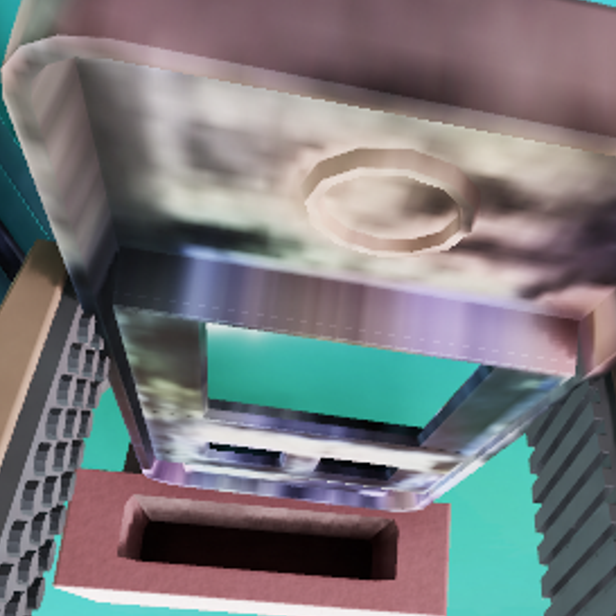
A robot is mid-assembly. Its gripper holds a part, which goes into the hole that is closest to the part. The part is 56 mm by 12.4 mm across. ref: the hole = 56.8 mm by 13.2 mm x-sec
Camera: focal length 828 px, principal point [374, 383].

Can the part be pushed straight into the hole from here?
Not yet. Shift the part 5 mm to the left and 14 mm toward the bottom of the picture. Then guide it straight in.
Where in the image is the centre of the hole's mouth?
[262, 538]
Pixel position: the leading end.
[287, 470]
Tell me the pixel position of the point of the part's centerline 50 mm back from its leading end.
[314, 400]
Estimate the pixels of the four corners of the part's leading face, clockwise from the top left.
[172, 428], [404, 458], [400, 512], [162, 483]
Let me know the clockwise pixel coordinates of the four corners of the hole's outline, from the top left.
[126, 493], [399, 519], [395, 582], [116, 559]
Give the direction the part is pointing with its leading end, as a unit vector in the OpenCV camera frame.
[-0.18, 0.31, 0.93]
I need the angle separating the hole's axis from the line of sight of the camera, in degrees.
7°
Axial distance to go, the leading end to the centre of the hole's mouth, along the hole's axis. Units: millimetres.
Can't tell exactly from nearly end-on: roughly 0 to 6 mm. A look from the side would help.
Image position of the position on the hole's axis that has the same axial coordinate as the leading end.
[262, 537]
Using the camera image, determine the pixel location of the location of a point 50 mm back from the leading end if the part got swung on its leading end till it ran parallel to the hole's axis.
[305, 404]
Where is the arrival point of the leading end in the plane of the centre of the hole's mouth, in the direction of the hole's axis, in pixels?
[286, 472]
